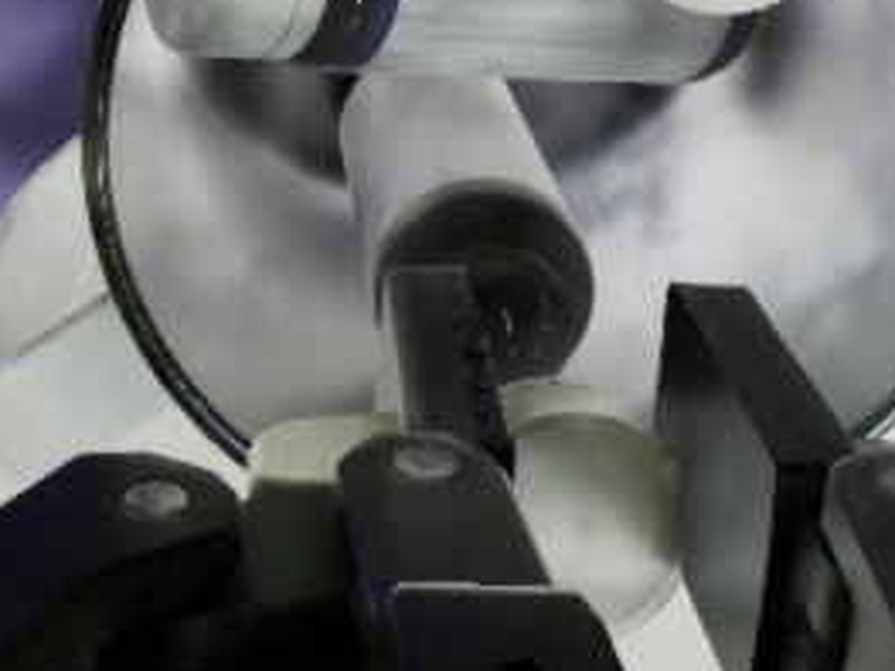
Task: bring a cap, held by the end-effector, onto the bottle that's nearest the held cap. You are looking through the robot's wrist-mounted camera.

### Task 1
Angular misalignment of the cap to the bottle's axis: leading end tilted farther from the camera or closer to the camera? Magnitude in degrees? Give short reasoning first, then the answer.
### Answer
Leading end at [548, 490]
10 mm back along its center line: [567, 520]
If it were straight, that would be at [567, 547]
The difference has a component of 24.3 px closer to the camera
At about 9.92 px/mm, that's 24.3 / 9.92 = 2.4 mm
Its tail end leans asin(2.4 / 10) = 14° that way, so its leading end points farther from the camera
=> Farther, 14°
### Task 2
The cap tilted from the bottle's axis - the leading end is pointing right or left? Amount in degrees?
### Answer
Left, 4°
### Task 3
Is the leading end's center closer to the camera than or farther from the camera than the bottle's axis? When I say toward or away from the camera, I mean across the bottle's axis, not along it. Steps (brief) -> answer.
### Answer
Leading end at [548, 490], bottle at [496, 334]
Gap along the axis ≈ 22.3 mm
Pushed straight on, it lands at [512, 383]
Its miss has a component of 51.1 px farther from the camera
Scale that way ≈ 8.69 px/mm
Offset = 51.1 / 8.69 = 5.9 mm
=> Farther
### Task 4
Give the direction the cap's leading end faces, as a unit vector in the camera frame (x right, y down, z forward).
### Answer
[0.02, -0.09, 1.00]
